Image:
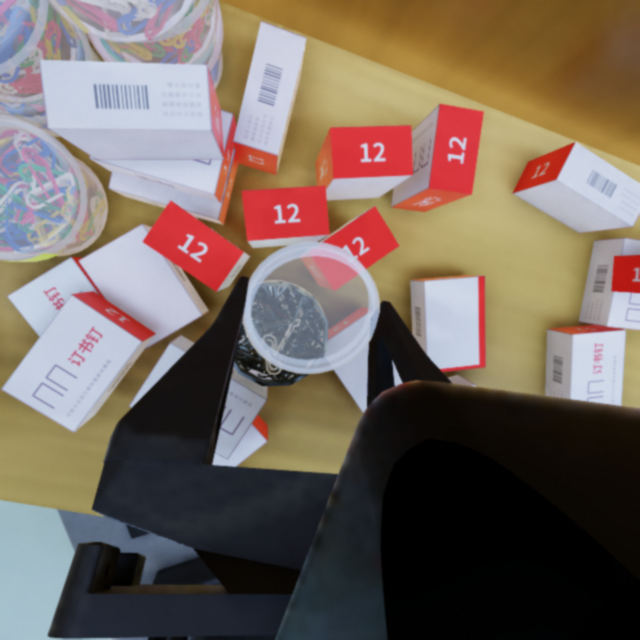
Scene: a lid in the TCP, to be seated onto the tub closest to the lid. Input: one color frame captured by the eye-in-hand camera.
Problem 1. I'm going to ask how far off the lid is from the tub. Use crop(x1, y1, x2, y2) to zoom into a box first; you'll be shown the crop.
crop(160, 100, 490, 430)
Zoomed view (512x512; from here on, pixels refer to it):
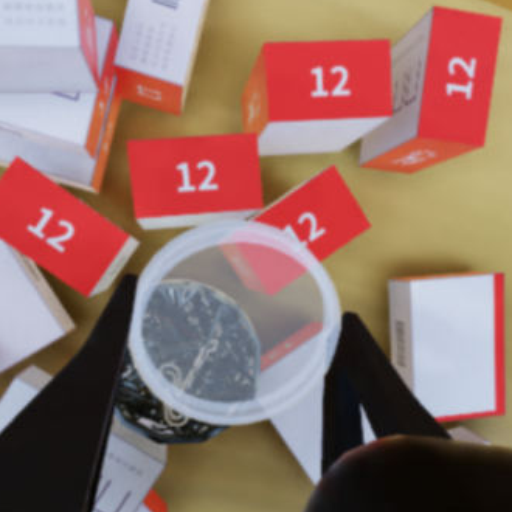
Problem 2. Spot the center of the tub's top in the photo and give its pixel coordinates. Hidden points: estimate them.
(180, 365)
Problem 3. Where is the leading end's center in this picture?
(233, 322)
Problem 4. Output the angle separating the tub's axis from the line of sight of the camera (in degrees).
9.9°
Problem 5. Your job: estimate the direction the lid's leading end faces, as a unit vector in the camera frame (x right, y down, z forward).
[-0.13, -0.40, 0.91]
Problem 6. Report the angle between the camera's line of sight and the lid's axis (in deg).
22.8°
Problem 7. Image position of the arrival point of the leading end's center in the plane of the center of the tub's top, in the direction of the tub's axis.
(228, 317)
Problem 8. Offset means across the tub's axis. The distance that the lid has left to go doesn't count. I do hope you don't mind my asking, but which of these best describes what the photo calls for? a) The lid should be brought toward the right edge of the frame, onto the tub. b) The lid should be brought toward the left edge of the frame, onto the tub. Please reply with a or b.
b
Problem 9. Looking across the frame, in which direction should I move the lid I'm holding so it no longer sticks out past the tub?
To the left.
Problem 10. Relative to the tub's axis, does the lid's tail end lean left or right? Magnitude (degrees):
Right, 0.2°
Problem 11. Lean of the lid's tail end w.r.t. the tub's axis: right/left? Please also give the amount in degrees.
Right, 0.2°
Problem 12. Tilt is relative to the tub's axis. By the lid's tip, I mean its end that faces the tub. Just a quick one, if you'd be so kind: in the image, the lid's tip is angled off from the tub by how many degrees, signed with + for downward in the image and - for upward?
-16.2°
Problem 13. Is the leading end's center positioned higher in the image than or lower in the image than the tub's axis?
Higher
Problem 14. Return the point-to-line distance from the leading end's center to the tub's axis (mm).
20.1 mm
